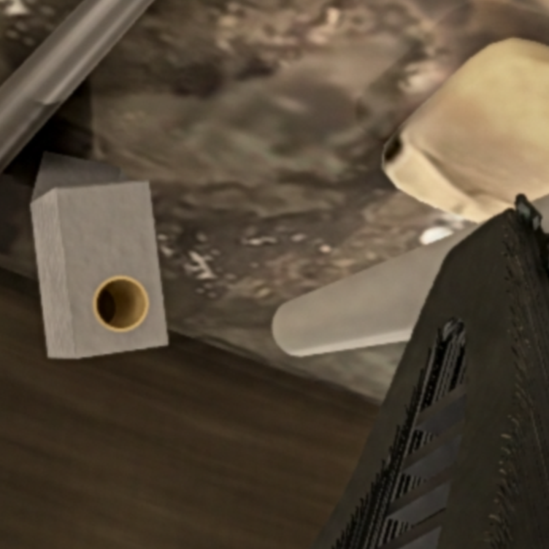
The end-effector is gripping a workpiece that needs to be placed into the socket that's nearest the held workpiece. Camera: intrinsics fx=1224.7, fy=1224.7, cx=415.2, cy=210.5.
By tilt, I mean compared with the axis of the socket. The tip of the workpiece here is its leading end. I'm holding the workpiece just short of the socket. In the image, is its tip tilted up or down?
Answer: Down
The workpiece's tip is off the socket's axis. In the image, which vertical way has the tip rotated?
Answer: Down
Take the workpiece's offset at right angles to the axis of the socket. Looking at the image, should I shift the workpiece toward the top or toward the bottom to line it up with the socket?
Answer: Shift it toward the top of the image.
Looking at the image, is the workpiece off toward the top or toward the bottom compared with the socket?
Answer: It's off toward the bottom of the image.
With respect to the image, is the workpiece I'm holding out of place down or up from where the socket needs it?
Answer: down
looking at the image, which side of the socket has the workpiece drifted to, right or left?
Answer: left
